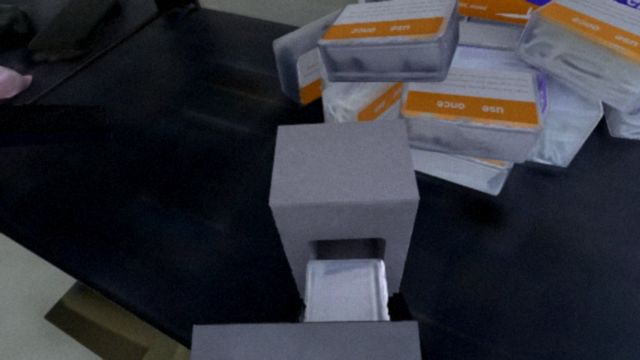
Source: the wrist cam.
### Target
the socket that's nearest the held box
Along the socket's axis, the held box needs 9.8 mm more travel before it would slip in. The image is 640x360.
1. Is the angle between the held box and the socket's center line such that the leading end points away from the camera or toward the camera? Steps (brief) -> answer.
Leading end at (347, 283)
10 mm back along its center line: (348, 302)
If it were straight, that would be at (348, 303)
The difference has a component of 0.4 px toward the camera
At about 0.73 px/mm, that's 0.4 / 0.73 = 0.5 mm
Its back end leans asin(0.5 / 10) = 3° that way, so its leading end points away from the camera
So: away

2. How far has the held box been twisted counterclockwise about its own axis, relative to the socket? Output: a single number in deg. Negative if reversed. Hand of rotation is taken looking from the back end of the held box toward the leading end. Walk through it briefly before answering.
Across its leading end, its midline runs from (315, 284) to (380, 282)
Matched to the socket, that would run from (315, 283) to (380, 283)
So it's rolled about 2° counterclockwise
So: 2

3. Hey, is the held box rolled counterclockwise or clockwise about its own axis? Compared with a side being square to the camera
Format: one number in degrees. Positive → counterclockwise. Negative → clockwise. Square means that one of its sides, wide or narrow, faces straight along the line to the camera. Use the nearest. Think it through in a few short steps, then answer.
Across its leading end, its midline runs from (315, 284) to (380, 282)
Square to the camera, that would run from (315, 283) to (380, 283)
So it's rolled about 2° counterclockwise
So: 2
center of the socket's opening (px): (347, 267)
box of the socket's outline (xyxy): [305, 237, 386, 289]
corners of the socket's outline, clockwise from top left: (305, 240), (386, 237), (380, 288), (317, 289)
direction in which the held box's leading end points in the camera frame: [0.02, -0.75, 0.66]
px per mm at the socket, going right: 1.9
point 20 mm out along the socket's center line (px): (348, 305)
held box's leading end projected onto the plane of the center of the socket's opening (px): (347, 265)
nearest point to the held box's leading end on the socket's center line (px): (347, 285)
